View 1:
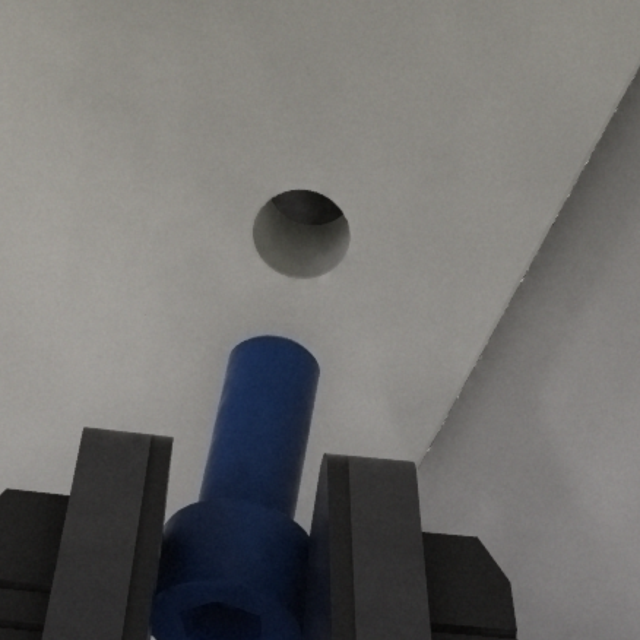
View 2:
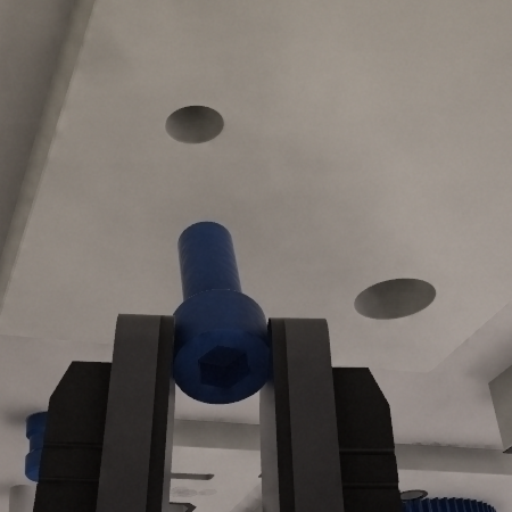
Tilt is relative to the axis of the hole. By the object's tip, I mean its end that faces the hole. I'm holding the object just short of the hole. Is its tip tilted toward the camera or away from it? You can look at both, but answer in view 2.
Away from the camera.
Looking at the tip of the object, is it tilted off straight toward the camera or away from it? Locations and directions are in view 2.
Away
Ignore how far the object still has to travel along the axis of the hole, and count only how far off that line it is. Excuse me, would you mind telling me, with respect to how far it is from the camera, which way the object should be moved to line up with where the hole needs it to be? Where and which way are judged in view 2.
Farther from the camera
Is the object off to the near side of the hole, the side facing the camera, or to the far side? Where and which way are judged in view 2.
near
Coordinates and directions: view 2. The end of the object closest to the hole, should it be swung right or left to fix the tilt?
It should be swung right.
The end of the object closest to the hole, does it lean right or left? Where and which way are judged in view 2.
It leans left.
